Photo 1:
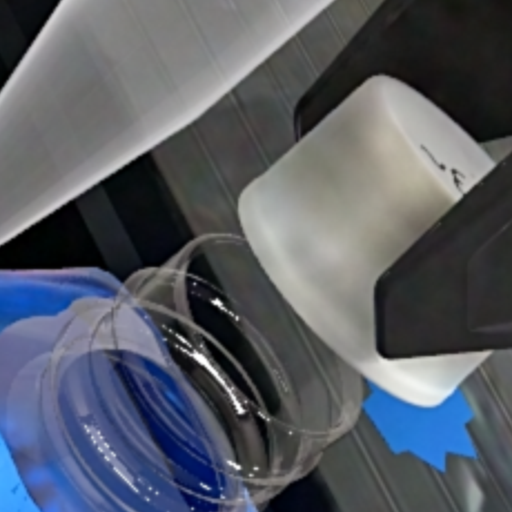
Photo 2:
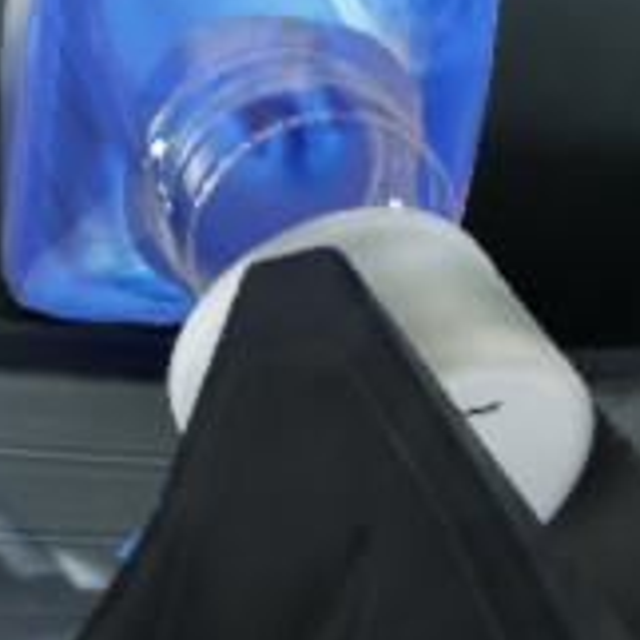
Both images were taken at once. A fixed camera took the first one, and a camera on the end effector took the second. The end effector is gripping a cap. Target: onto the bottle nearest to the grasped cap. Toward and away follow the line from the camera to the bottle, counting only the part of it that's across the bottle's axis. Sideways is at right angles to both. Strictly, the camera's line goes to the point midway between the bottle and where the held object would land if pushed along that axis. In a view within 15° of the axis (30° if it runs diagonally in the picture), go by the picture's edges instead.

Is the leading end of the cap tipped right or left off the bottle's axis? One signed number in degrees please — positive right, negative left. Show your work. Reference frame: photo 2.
Leading end at (337, 350)
10 mm back along its center line: (372, 406)
If it were straight, that would be at (364, 391)
The difference has a component of 9.0 px right
At about 8.86 px/mm, that's 9.0 / 8.86 = 1.0 mm
Its back end leans asin(1.0 / 10) = 6° that way, so its leading end points left
Answer: -6
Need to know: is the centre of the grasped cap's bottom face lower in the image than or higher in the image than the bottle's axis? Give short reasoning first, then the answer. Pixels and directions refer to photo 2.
Leading end at (337, 350), bottle at (325, 242)
Gap along the axis ≈ 5.1 mm
Pushed straight on, it lands at (325, 331)
Its miss has a component of 88.6 px down in the image
Scale that way ≈ 7.56 px/mm
Offset = 88.6 / 7.56 = 11.7 mm
Answer: lower
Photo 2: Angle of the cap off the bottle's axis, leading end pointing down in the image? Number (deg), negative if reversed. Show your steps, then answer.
Leading end at (337, 350)
10 mm back along its center line: (372, 406)
If it were straight, that would be at (364, 391)
The difference has a component of 17.4 px down in the image
At about 7.71 px/mm, that's 17.4 / 7.71 = 2.3 mm
Its back end leans asin(2.3 / 10) = 13° that way, so its leading end points up in the image
Answer: -13
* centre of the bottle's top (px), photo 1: (274, 333)
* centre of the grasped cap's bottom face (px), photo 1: (342, 297)
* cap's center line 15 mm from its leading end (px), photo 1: (418, 226)
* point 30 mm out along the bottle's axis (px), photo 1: (425, 209)
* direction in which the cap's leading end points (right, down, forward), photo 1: [-0.71, 0.64, 0.30]
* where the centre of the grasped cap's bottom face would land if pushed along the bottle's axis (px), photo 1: (318, 316)
